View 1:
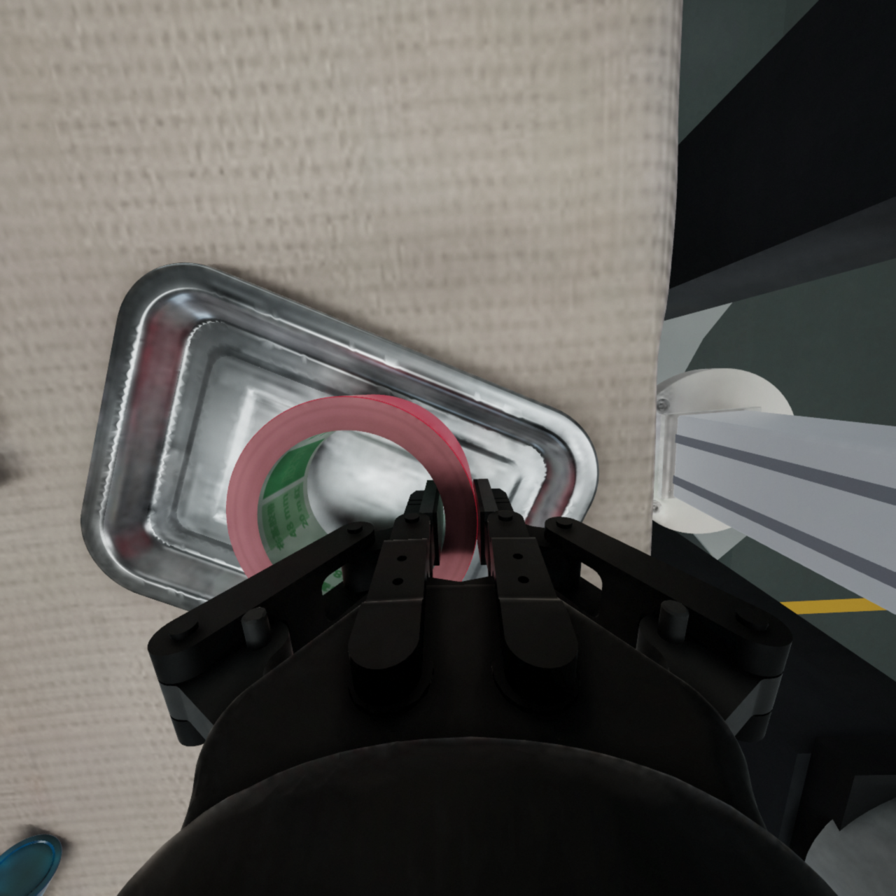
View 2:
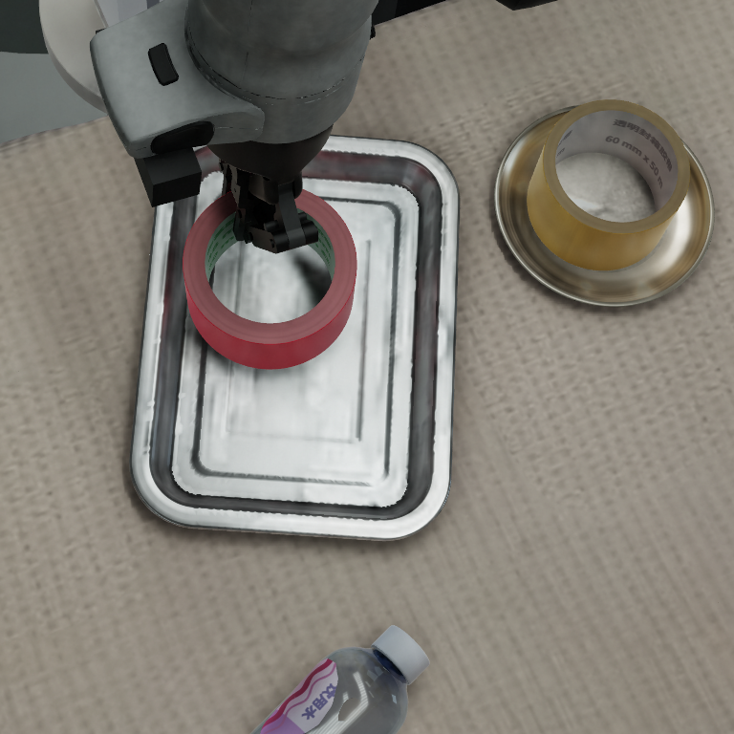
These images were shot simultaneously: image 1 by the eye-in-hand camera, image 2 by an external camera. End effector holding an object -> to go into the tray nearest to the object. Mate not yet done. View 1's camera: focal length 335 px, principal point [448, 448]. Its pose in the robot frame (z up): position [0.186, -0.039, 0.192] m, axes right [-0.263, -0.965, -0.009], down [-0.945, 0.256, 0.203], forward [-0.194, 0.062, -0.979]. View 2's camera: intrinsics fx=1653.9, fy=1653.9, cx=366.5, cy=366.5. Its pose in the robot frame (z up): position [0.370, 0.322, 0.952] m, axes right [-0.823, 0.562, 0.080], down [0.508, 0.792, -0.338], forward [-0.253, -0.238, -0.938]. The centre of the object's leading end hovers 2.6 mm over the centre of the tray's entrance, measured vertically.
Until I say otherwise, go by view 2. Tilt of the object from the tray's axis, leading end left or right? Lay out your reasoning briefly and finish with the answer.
Leading end at [270, 290]
30 mm back along its center line: [270, 272]
If it were straight, that would be at [271, 271]
The difference has a component of 1.4 px left
At about 1.7 px/mm, that's 1.4 / 1.7 = 0.8 mm
Its rear end leans asin(0.8 / 30) = 2° that way, so its leading end points right
Final answer: Right
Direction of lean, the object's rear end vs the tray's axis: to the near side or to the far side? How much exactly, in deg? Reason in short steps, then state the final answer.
Leading end at [270, 290]
30 mm back along its center line: [270, 272]
If it were straight, that would be at [271, 271]
The difference has a component of 1.2 px to the near side
At about 1.56 px/mm, that's 1.2 / 1.56 = 0.8 mm
Its rear end leans asin(0.8 / 30) = 2° that way, so its leading end points to the far side
Final answer: 2 deg to the near side
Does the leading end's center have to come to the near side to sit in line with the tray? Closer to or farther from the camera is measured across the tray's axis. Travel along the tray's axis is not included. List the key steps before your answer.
View 2: leading end at [270, 290], tray at [300, 324]
View 1: leading end at [377, 490], tray at [333, 508]
Let g be the gap along the axis, d the offset away from view 2's camera, and s the offset to the right in view 2
s ≈ -20.2 mm
In view 2 it looks 17.9 mm out along the axis: 0.36 g + 0.93 d + 0.03 s = 17.9
In view 1 it looks -21.0 mm out along the axis: 0.48 g - 0.3 d + 0.82 s = -21.0
Solving: g = 2.6 mm, d = 18.9 mm
Final answer: Yes
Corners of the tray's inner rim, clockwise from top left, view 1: [151, 270], [595, 450], [473, 691], [93, 561]
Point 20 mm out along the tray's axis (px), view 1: [319, 523]
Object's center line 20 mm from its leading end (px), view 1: [367, 502]
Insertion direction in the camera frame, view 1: [0.01, -0.20, 0.98]
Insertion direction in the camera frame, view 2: [-0.08, 0.34, 0.94]
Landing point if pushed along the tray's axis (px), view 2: [270, 292]
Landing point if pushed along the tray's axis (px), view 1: [378, 488]
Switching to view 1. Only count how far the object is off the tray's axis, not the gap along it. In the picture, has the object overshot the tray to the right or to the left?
It has overshot to the right.
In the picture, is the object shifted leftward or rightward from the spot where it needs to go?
It's shifted rightward.
